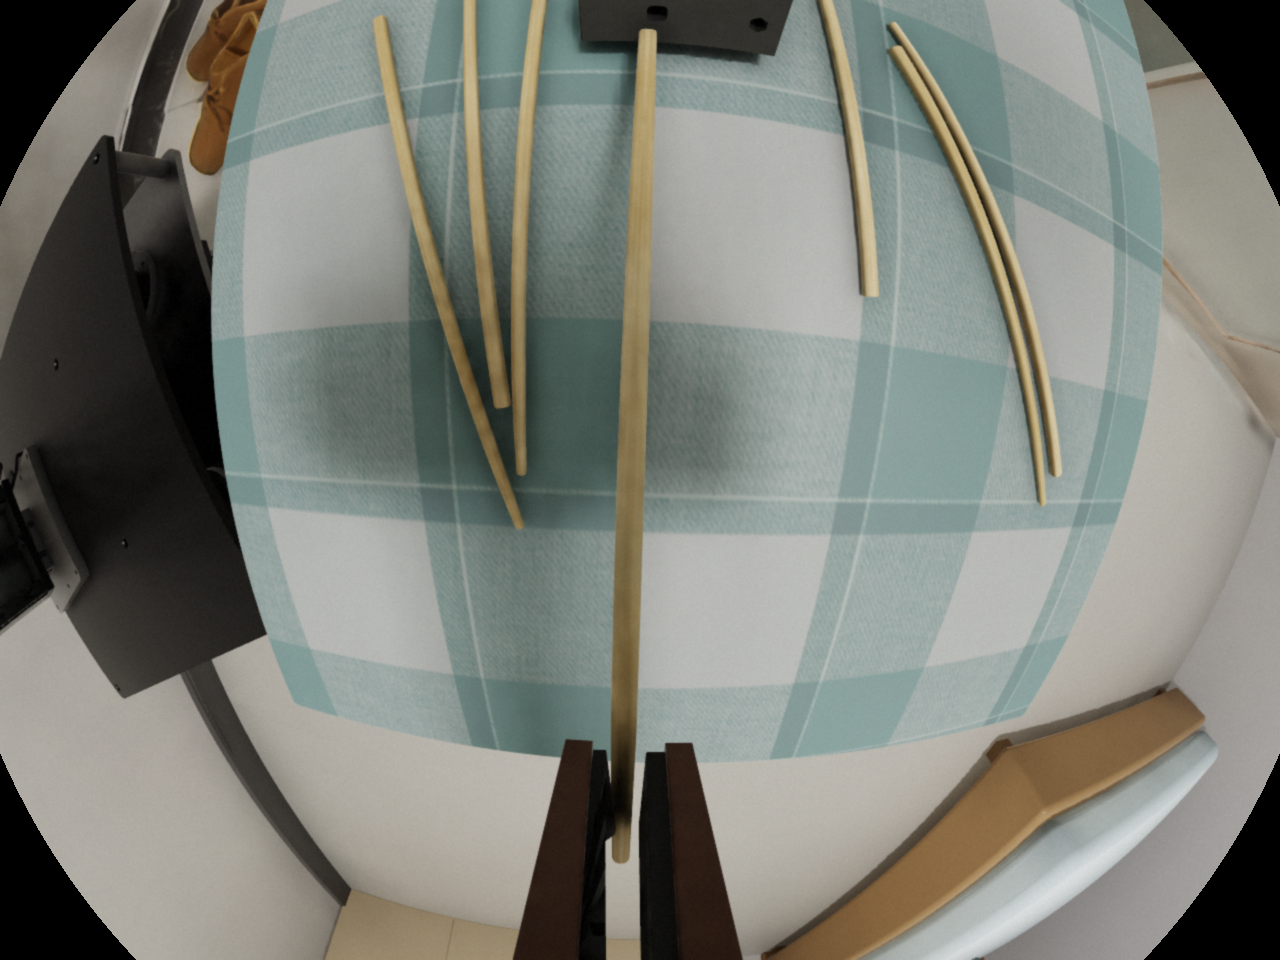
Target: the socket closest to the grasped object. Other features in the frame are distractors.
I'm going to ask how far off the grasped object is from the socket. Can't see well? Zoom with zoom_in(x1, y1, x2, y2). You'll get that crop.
zoom_in(590, 0, 690, 100)
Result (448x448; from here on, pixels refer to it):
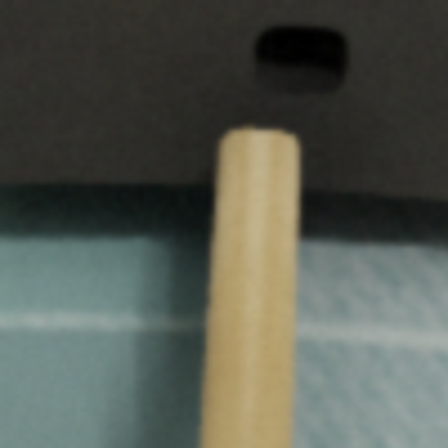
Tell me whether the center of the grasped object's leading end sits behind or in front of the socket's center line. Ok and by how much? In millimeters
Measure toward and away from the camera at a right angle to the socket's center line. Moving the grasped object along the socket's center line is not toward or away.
Behind, 5.2 mm
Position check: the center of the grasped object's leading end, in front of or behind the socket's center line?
Behind
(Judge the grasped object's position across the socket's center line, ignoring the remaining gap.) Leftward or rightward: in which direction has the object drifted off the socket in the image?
Leftward
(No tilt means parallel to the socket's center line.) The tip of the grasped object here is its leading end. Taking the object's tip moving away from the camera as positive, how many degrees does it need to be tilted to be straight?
-3°
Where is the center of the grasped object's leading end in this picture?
(258, 155)
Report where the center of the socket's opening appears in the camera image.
(301, 60)
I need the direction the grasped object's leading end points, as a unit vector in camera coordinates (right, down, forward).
[0.03, -0.99, 0.11]
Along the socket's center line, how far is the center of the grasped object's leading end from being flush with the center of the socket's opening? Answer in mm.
5.3 mm
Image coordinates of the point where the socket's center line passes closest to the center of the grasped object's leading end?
(300, 97)
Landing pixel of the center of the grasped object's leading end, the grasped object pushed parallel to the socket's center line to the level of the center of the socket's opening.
(260, 118)
